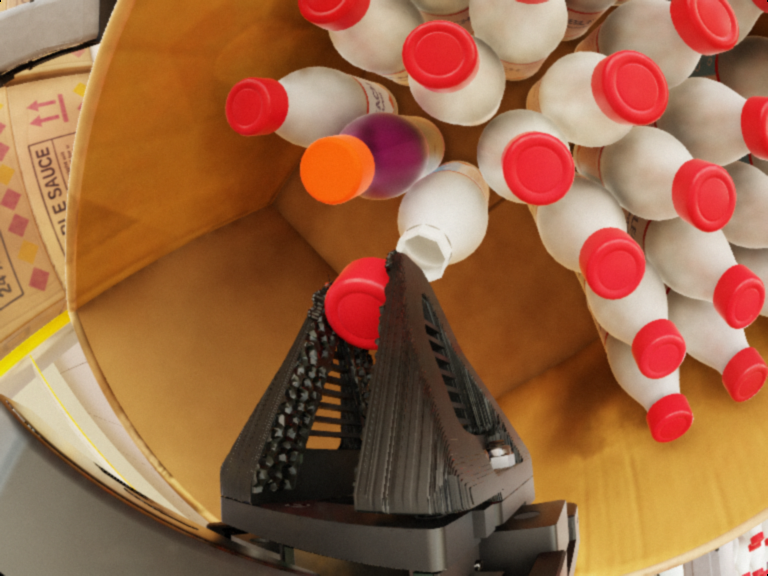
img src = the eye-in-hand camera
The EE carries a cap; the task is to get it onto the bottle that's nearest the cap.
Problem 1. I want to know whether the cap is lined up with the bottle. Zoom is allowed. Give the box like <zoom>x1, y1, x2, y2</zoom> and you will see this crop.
<zoom>290, 210, 460, 380</zoom>
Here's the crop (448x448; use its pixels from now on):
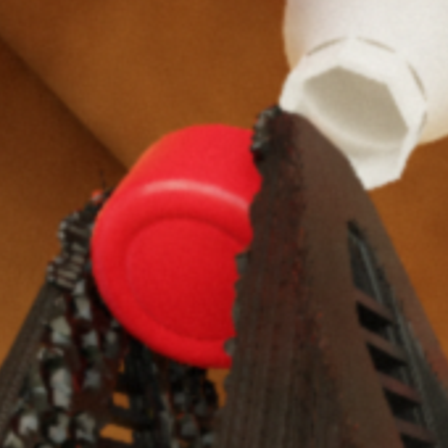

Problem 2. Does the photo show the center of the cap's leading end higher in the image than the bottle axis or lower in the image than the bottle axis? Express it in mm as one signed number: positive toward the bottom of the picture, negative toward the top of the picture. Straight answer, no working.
2.9

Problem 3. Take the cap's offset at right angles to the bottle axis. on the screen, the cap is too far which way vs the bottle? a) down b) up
a

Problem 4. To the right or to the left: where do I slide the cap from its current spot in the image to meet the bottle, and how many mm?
To the right, 9.3 mm

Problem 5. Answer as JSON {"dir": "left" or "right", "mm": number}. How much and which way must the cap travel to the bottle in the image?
{"dir": "right", "mm": 9.3}

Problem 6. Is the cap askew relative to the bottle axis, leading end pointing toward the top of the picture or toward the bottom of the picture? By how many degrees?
2° up
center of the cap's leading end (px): (227, 224)
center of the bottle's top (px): (343, 128)
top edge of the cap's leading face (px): (224, 125)
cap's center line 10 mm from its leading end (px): (203, 264)
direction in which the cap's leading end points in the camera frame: [0.28, -0.49, 0.83]
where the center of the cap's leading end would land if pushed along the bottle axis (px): (287, 138)
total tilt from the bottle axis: 3°
